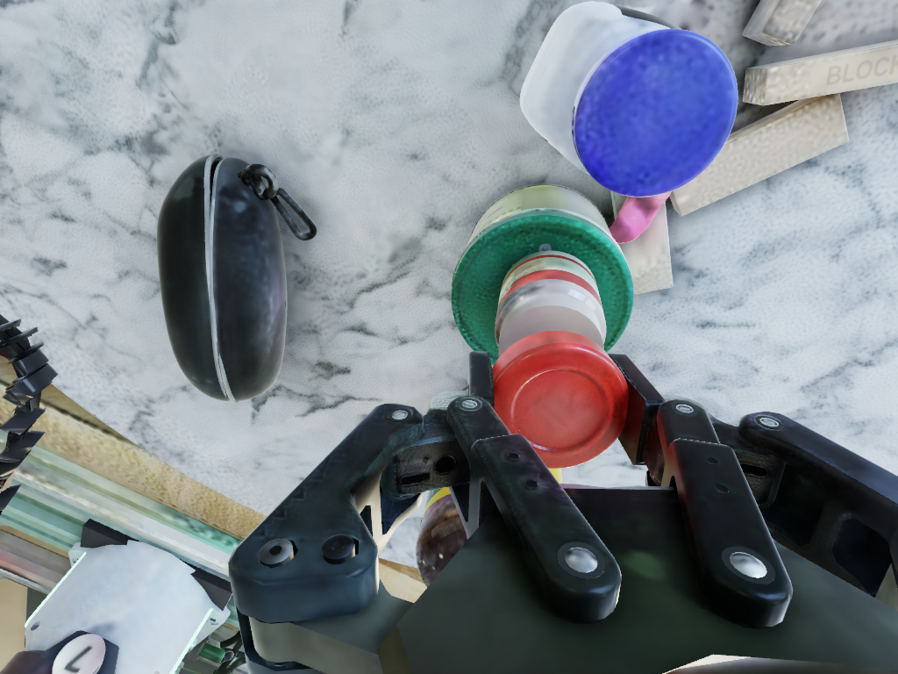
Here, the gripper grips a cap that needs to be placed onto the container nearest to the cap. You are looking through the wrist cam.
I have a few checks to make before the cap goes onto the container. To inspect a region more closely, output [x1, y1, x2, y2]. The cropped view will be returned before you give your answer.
[430, 240, 680, 490]
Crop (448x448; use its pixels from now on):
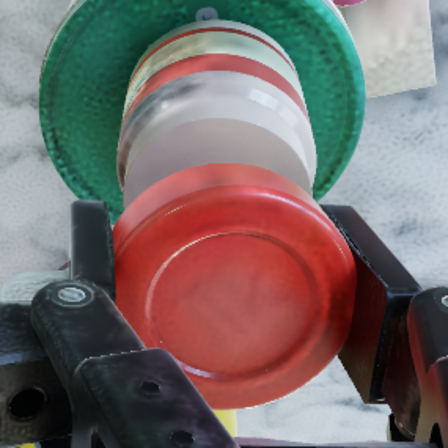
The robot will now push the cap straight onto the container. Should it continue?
Not yet. Swing the cap's tail end 9° left and 9° away from the camera, pivoting on its leading end. Then guide it straight on.
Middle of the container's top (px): (215, 200)
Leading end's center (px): (218, 271)
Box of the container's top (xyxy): [122, 117, 311, 274]
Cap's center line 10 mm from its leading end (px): (227, 297)
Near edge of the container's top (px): (212, 116)
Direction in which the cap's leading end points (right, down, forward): [0.03, -0.35, 0.93]
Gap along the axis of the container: 25.8 mm
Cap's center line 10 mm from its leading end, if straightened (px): (219, 305)
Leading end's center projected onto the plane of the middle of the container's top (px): (215, 199)
